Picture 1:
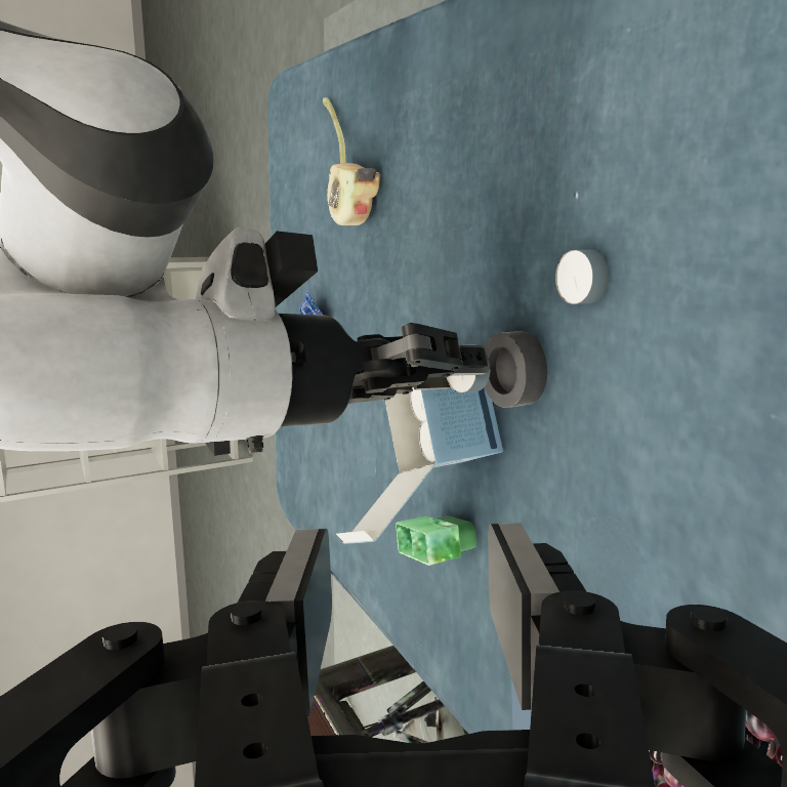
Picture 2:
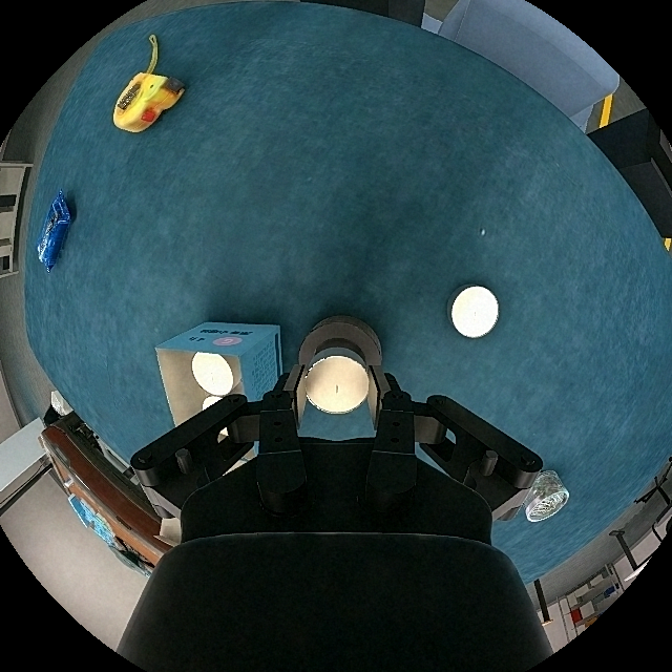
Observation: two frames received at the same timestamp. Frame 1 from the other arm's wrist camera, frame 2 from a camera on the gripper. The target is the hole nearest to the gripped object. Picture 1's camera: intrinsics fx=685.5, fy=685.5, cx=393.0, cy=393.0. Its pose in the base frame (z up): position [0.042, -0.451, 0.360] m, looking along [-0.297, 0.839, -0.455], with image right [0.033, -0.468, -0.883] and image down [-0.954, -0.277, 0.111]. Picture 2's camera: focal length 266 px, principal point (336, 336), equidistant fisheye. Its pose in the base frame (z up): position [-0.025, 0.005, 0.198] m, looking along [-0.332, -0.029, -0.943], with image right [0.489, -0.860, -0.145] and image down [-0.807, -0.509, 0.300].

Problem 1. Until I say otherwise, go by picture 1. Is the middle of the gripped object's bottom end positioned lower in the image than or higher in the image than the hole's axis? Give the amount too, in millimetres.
higher, 4.7 mm
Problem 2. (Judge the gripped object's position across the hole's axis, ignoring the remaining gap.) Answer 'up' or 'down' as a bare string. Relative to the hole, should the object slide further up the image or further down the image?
down
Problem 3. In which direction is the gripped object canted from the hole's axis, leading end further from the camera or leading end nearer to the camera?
further
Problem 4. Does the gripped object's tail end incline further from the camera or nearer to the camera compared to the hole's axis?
nearer
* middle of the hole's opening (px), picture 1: (501, 370)
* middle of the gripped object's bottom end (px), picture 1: (474, 367)
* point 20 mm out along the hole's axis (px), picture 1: (481, 372)
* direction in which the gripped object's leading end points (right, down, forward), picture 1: [0.81, -0.07, 0.58]
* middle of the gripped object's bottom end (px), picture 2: (337, 375)
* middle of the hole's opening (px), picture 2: (338, 363)
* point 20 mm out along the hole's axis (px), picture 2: (334, 375)
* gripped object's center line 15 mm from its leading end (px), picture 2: (337, 386)
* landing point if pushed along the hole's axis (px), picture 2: (342, 358)
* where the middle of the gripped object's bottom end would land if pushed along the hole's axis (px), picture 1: (502, 364)
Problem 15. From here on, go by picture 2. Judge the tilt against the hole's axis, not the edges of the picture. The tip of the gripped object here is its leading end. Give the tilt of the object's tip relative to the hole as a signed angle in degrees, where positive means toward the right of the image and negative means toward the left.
-7.8°
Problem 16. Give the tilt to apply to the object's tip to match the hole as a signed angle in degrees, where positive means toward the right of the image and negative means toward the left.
+7.8°
